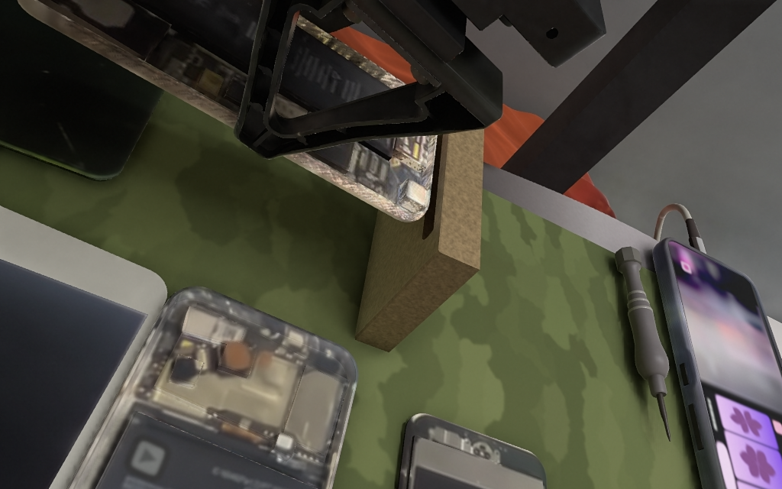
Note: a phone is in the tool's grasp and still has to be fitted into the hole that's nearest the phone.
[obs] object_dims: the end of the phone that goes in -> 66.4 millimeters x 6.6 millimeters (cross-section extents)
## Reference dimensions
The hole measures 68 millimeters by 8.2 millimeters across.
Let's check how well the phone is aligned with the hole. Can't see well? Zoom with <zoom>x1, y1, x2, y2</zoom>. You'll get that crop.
<zoom>110, 0, 510, 400</zoom>
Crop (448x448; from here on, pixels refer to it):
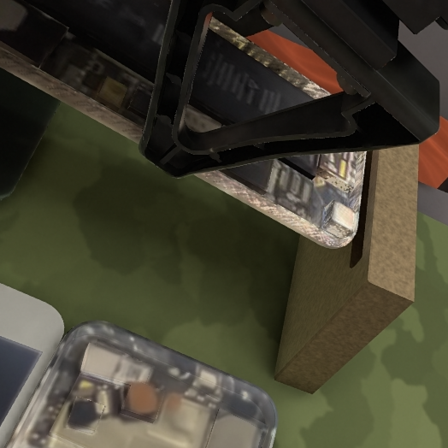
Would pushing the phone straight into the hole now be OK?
No. Tilt the phone's rear end 5° down in the image and 4° away from the camera, pivoting on its leading end. Move the phone 1.3 mm down in the image and 0.9 mm away from the camera. Then guide it straight in.
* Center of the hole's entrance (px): (363, 191)
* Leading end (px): (359, 185)
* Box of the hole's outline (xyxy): [348, 121, 375, 272]
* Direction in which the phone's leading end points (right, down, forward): [0.82, 0.44, 0.36]
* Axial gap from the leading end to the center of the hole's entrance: 2.4 mm
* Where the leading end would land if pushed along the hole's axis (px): (365, 187)
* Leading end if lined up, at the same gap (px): (357, 188)
